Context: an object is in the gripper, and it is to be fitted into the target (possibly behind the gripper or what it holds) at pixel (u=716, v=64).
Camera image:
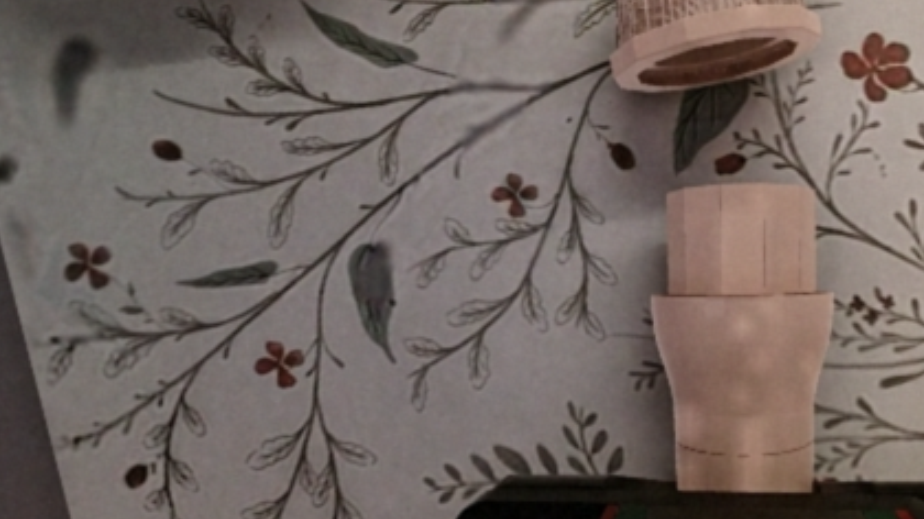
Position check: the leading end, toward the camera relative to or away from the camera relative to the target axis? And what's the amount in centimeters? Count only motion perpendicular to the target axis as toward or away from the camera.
Unclear from this view: probably between 0.90 cm toward and 0.10 cm away. I'd look again from closer, or from another side.
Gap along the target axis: 3.19 cm
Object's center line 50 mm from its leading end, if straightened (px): [773, 384]
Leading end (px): [739, 194]
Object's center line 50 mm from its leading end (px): [742, 392]
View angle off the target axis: 78°
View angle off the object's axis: 82°
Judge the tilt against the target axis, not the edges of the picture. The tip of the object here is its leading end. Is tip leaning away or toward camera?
away
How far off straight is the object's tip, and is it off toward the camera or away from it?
7°, away from the camera
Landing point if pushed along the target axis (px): [717, 63]
